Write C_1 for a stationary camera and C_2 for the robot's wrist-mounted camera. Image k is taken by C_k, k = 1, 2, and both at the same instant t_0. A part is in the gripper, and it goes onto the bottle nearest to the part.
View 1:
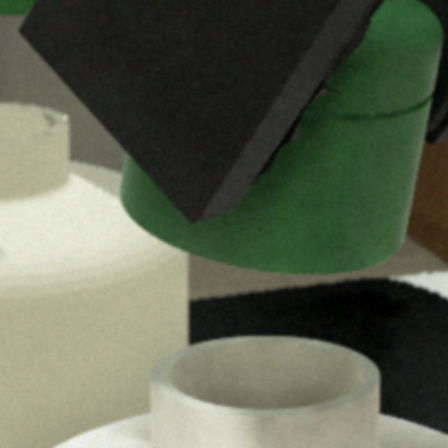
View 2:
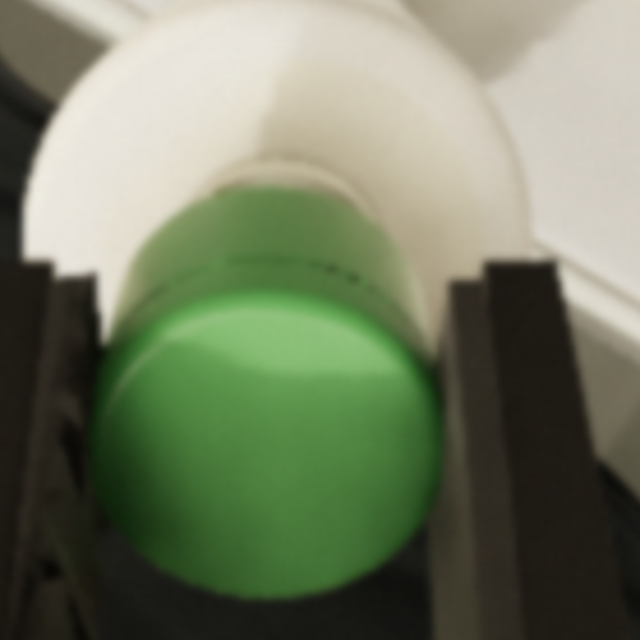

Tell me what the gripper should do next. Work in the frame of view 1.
Swing the part's back end 8° to the left and 6° further from the camera, pivoting on its leading end. Then guide it straight on.
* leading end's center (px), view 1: (262, 215)
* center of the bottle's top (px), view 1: (264, 372)
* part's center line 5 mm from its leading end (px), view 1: (269, 173)
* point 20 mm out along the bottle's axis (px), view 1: (265, 203)
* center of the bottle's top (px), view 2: (276, 283)
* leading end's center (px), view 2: (270, 329)
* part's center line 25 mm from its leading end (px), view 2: (266, 459)
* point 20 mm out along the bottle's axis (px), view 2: (273, 334)
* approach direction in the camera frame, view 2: [0.04, -0.18, 0.98]
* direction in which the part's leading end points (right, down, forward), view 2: [0.03, -0.35, 0.93]
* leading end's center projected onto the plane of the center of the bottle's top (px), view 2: (273, 281)
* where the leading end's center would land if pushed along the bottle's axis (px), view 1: (261, 373)
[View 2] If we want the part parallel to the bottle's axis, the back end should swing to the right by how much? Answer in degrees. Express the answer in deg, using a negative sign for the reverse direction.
-1
